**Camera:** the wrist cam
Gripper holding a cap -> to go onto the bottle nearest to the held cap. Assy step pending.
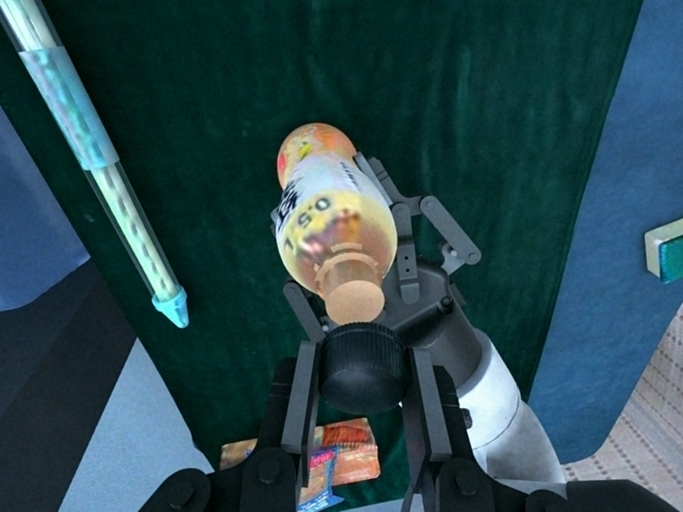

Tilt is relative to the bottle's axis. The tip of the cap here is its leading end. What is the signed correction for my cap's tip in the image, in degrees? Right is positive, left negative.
-11°
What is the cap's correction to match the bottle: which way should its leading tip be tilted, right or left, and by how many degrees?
Left, 11 degrees
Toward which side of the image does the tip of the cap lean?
Right
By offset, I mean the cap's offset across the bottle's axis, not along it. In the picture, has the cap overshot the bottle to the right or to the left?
It has overshot to the left.
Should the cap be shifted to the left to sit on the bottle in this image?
No
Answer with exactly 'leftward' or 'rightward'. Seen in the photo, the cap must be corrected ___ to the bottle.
rightward
